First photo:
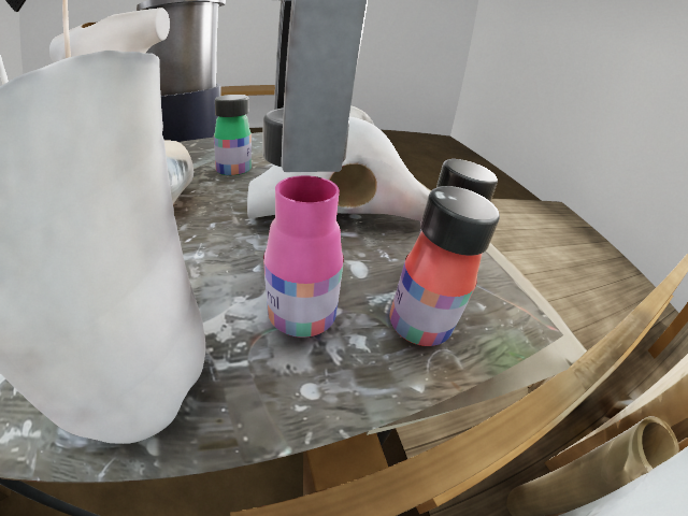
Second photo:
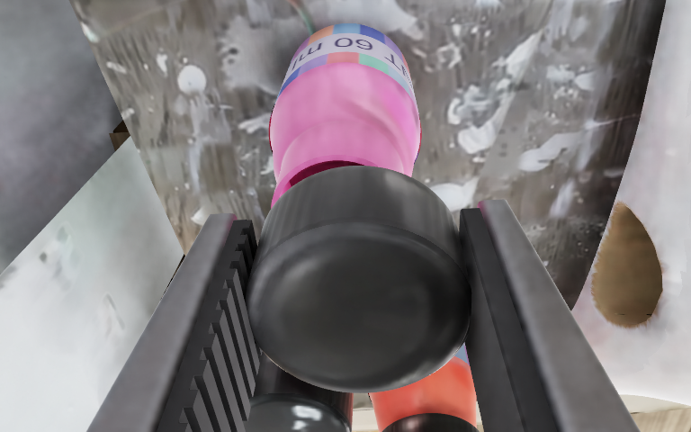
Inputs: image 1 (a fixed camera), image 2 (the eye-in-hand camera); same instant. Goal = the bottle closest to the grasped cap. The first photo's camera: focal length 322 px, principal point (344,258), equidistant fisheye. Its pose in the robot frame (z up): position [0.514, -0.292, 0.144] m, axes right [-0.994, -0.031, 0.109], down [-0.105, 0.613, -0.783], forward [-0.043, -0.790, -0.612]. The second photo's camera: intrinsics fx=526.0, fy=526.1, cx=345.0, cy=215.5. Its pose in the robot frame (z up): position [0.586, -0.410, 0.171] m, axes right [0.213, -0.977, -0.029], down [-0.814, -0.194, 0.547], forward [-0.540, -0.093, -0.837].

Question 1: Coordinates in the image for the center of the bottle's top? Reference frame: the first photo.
(307,188)

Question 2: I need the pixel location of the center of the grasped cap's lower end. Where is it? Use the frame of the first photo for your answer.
(304,154)

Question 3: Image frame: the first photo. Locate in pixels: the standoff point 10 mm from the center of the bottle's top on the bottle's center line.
(308,167)

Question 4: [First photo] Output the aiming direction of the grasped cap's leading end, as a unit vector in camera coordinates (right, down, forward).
[-0.10, 0.78, 0.62]

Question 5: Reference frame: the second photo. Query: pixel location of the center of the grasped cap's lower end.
(359,252)

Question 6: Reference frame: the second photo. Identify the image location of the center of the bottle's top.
(339,216)

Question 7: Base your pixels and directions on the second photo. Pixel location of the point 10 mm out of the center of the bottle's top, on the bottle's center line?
(337,245)

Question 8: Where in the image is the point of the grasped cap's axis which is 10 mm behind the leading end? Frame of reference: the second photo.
(359,289)

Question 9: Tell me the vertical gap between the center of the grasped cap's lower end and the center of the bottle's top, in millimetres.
14.3 mm

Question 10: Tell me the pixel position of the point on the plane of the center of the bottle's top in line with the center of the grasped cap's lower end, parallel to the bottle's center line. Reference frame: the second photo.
(360,209)

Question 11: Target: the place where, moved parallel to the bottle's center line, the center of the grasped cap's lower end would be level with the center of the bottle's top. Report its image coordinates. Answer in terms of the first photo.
(302,184)

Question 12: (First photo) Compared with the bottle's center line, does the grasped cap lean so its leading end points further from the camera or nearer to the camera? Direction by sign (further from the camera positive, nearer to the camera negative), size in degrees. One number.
0.3

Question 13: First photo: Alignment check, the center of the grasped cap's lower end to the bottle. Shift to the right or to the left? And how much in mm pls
right, 2.1 mm

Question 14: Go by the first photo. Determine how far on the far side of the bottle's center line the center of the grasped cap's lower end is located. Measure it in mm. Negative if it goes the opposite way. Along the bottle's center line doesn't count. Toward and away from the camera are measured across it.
4.0

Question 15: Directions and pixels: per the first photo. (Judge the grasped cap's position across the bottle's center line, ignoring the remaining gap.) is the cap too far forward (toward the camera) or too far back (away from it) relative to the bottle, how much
too far back, 4.0 mm
